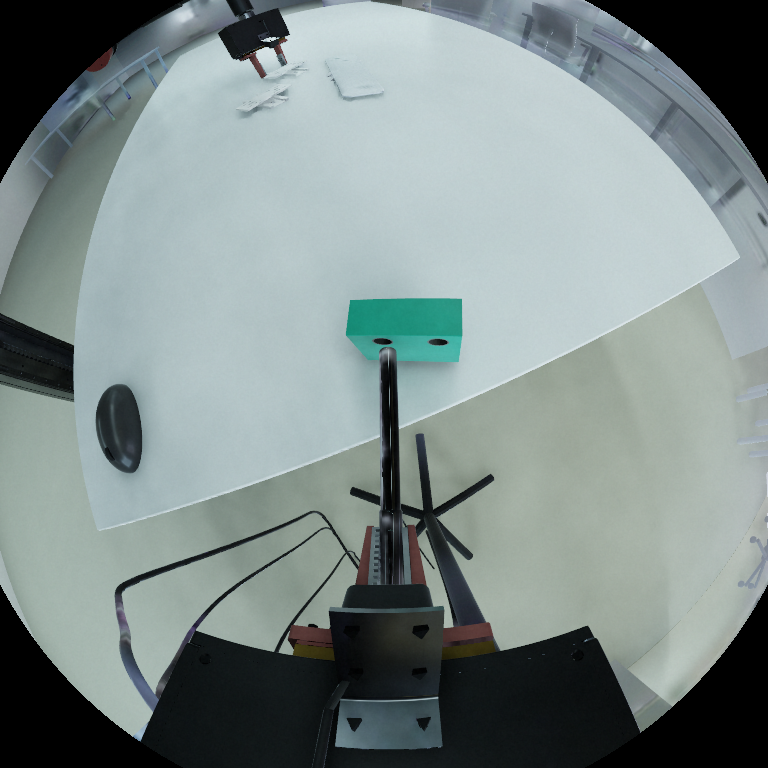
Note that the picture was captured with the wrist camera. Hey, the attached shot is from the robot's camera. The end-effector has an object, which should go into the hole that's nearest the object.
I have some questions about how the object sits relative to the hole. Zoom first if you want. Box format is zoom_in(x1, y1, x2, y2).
zoom_in(320, 310, 420, 410)
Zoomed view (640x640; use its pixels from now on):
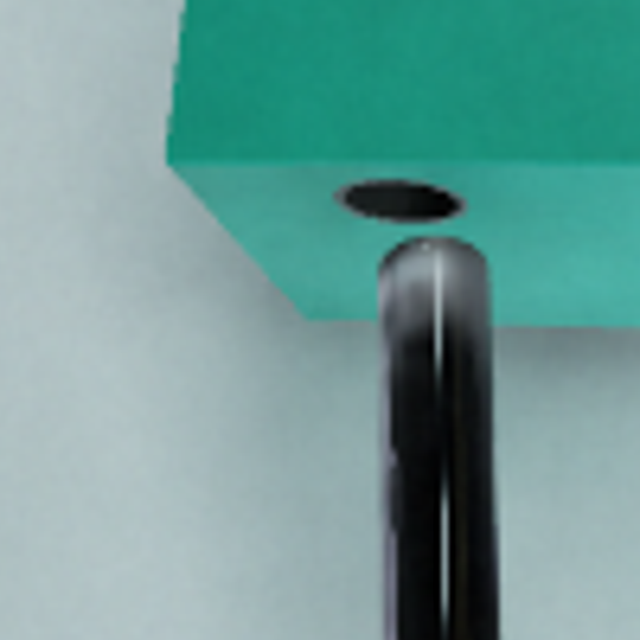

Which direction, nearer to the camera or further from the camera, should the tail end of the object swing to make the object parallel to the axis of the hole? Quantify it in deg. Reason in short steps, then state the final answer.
If it were straight, the object would be seen about 72° from end-on
It's seen about 63° from end-on
Its tail end leans 72 - 63 = 9° nearer to the camera, so its leading end points further from the camera
Answer: Further, 9°

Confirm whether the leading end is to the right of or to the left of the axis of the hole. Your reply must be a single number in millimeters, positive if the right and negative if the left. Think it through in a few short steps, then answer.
Leading end at [433, 253], hole at [401, 202]
Gap along the axis ≈ 6.4 mm
Pushed straight in, it lands at [437, 193]
Its miss has a component of 36.1 px to the right
Scale that way ≈ 10.03 px/mm
Offset = 36.1 / 10.03 = 3.6 mm
Answer: 3.6

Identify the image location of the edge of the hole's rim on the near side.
[402, 182]

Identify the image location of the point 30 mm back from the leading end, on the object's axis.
[439, 545]

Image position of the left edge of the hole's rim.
[342, 197]

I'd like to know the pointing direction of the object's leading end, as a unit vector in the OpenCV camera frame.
[-0.01, -0.94, 0.35]

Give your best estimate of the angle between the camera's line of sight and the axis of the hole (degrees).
71°

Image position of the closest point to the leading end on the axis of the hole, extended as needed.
[396, 262]
